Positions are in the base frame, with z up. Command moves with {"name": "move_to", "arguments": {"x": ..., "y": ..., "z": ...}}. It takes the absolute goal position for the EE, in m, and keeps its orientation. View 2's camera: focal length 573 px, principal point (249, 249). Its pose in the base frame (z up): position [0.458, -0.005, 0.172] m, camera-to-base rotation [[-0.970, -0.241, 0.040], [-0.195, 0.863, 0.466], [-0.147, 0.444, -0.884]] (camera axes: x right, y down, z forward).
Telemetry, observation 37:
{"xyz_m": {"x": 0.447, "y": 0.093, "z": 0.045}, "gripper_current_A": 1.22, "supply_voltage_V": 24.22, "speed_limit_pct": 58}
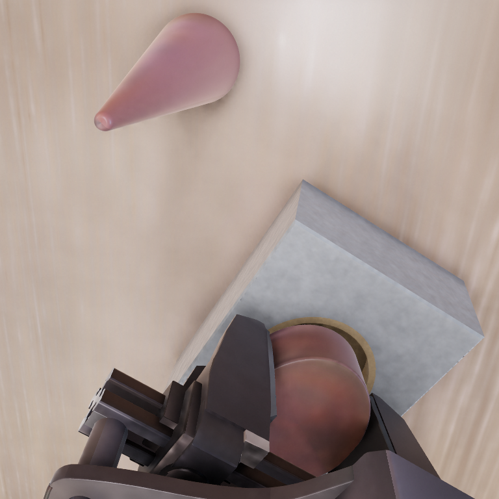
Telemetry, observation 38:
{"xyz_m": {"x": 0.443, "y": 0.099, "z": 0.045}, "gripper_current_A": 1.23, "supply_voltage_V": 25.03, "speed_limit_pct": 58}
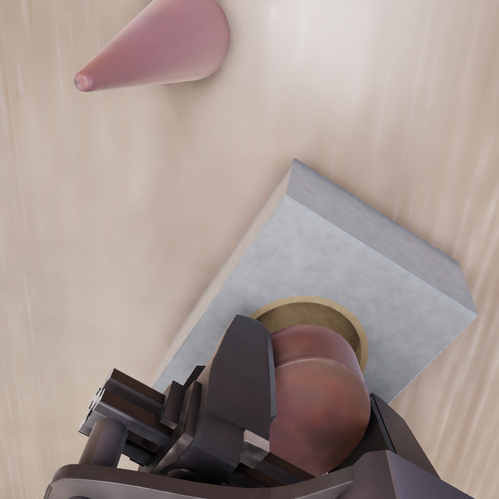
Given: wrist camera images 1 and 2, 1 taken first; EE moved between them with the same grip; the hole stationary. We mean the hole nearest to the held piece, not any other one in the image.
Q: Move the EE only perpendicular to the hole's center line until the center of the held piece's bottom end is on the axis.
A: {"name": "move_to", "arguments": {"x": 0.443, "y": 0.099, "z": 0.045}}
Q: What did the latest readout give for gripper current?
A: 1.23 A
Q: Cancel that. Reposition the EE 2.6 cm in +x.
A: {"name": "move_to", "arguments": {"x": 0.469, "y": 0.099, "z": 0.045}}
